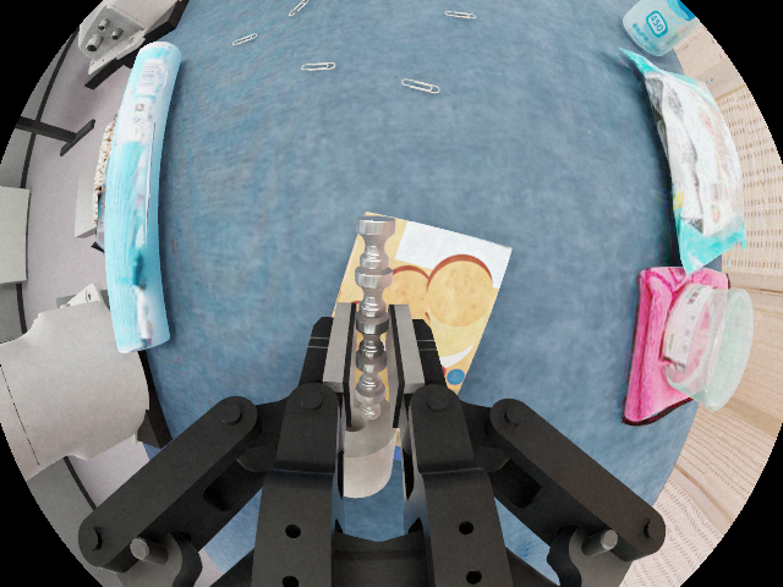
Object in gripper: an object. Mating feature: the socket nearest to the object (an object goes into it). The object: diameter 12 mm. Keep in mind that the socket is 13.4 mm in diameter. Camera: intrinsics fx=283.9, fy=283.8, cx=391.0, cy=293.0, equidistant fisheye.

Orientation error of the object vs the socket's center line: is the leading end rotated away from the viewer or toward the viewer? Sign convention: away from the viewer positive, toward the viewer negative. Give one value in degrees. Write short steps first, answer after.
Leading end at [369, 414]
50 mm back along its center line: [372, 311]
If it were straight, that would be at [371, 318]
The difference has a component of 7.4 px away from the viewer
At about 1.65 px/mm, that's 7.4 / 1.65 = 4.5 mm
Its rear end leans asin(4.5 / 50) = 5° that way, so its leading end points toward the viewer
=> -5
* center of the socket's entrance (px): [352, 419]
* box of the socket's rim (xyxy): [337, 408, 367, 431]
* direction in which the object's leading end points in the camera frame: [-0.06, 0.92, 0.39]
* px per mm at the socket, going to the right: 2.3
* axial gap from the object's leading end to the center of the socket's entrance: 3.8 mm
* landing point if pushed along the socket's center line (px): [369, 419]
